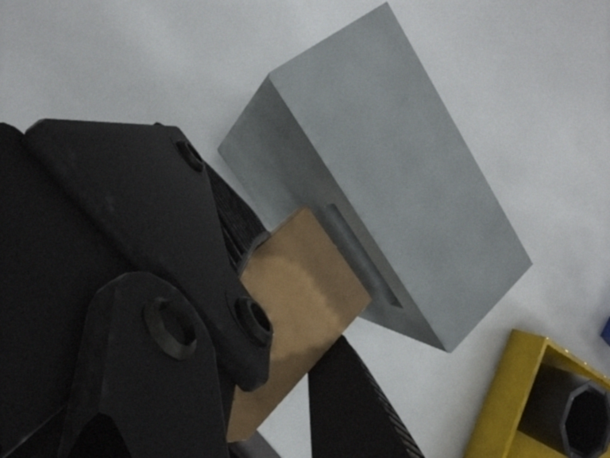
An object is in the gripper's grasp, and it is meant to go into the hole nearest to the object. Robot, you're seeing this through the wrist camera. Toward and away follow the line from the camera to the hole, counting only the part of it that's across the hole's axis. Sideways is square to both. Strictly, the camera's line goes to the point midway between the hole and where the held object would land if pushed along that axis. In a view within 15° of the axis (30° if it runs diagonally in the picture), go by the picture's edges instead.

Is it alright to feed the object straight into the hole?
Not yet. Tilt the object's rear end 4° up in the image and 6° farther from the camera, pivoting on its leading end. Move the object 6.0 mm down in the image and 6.1 mm closer to the camera. Then slide it straight in.
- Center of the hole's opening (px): (363, 257)
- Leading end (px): (336, 254)
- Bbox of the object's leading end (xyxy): [298, 205, 373, 299]
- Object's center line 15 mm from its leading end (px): (302, 287)
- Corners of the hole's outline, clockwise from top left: (323, 205), (334, 203), (404, 308), (389, 304)
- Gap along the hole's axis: 3.7 mm
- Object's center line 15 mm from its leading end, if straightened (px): (299, 285)
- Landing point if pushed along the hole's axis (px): (344, 246)
